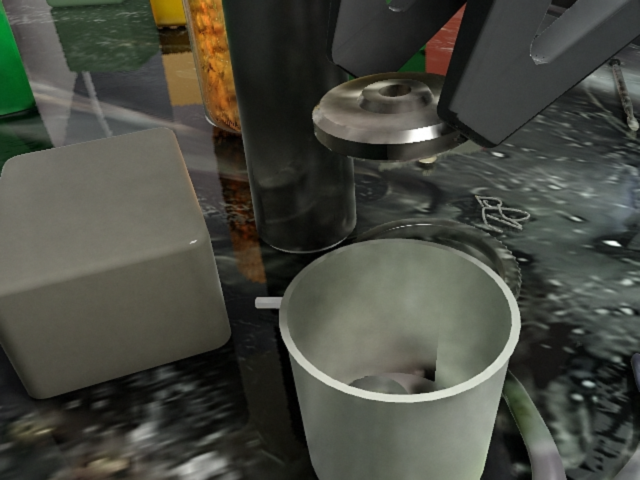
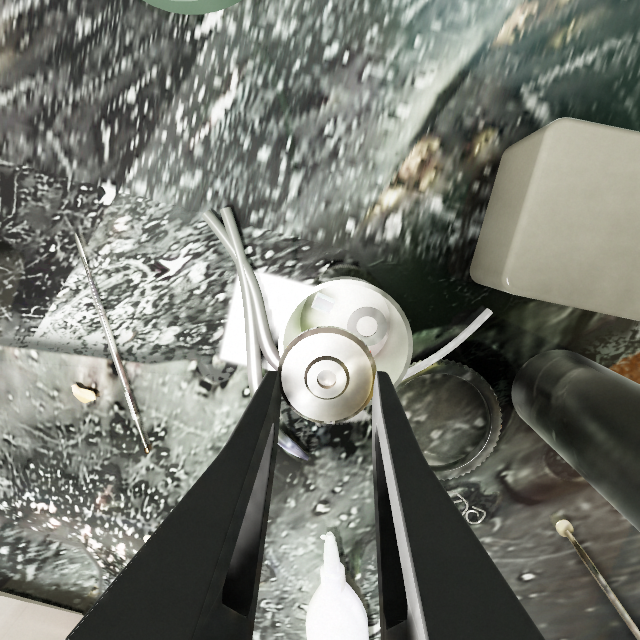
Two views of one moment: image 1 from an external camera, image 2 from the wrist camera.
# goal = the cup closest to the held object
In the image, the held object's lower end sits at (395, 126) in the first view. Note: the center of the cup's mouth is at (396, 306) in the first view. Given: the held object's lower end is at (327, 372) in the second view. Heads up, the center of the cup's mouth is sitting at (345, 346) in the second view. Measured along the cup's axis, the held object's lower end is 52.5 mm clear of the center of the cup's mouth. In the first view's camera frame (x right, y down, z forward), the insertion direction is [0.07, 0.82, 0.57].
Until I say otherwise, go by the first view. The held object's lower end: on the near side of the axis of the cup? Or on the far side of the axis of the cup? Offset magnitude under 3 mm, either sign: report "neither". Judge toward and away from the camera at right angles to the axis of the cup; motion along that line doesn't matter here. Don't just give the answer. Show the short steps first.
The first view: leading end at (395, 126), cup at (396, 306)
The second view: leading end at (327, 372), cup at (345, 346)
Let g be the gap along the axis, d the offset away from the first view's camera, and s the offset to the right in the first view
s ≈ -0.3 mm
In the first view it looks 33.9 mm out along the axis: 0.74 g + 0.67 d = 33.9
In the second view it looks -5.7 mm across the axis (right is positive): 0.78 d - 0.62 s = -5.7
Solving: g = 52.6 mm, d = -7.5 mm
Final answer: near side

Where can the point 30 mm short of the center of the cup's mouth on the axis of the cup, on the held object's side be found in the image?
(397, 205)

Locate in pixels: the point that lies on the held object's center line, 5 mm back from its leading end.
(395, 101)

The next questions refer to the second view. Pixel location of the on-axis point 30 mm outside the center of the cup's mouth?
(345, 366)

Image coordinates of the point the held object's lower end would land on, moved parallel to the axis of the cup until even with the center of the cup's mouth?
(332, 335)

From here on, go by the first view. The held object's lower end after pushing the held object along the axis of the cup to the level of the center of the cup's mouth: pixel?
(394, 327)
